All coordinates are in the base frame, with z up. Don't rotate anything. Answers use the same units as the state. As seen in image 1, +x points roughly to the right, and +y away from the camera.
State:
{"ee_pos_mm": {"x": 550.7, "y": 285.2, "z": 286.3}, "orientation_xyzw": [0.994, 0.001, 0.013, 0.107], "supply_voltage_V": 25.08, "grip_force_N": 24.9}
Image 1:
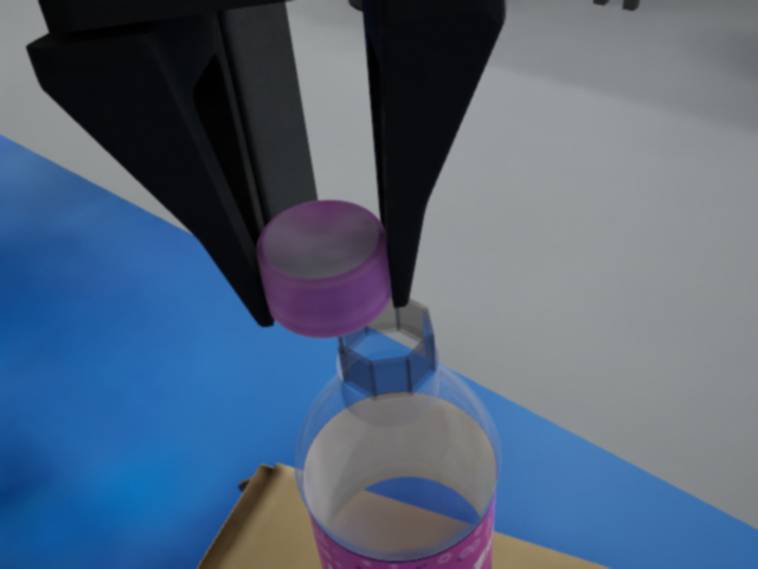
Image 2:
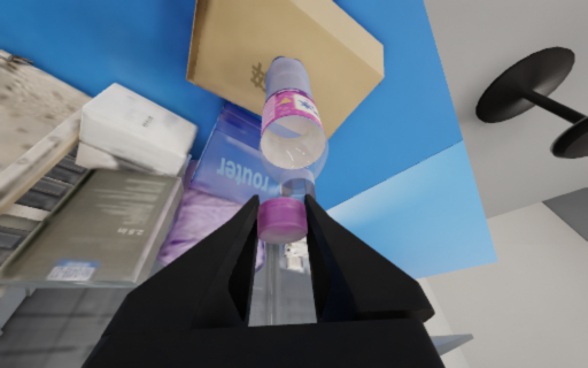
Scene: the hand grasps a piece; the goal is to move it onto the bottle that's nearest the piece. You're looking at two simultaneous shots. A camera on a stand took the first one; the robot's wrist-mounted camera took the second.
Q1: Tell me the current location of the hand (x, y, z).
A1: {"x": 550.7, "y": 285.2, "z": 286.3}
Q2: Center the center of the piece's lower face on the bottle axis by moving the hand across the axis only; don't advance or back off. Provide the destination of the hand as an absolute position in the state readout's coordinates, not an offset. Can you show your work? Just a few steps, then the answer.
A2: Now at {"x": 550.7, "y": 285.2, "z": 286.3}
Move by {"x": 11.9, "y": -5.7, "z": 0.0}
x: 550.7 + 11.9 = 562.6
y: 285.2 - 5.7 = 279.5
z: 286.3 + 0.0 = 286.3
So: {"x": 562.6, "y": 279.5, "z": 286.3}
